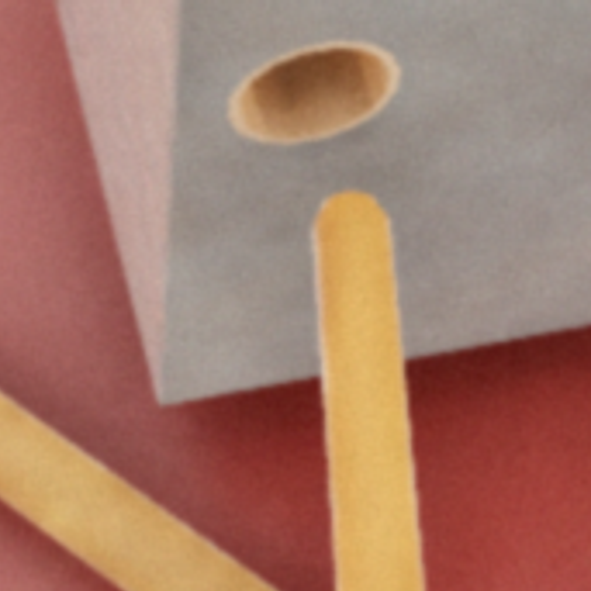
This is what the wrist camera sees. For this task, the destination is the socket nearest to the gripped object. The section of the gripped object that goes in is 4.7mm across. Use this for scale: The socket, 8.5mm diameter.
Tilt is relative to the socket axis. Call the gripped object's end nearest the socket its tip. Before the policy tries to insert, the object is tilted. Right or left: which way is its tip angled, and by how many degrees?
Right, 10 degrees
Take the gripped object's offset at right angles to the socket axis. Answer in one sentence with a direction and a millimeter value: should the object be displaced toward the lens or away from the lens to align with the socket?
It should be displaced 3.4 mm toward the lens.
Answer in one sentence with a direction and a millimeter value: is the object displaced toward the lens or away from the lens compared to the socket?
It is displaced 3.4 mm away from the lens.
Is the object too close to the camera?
No.
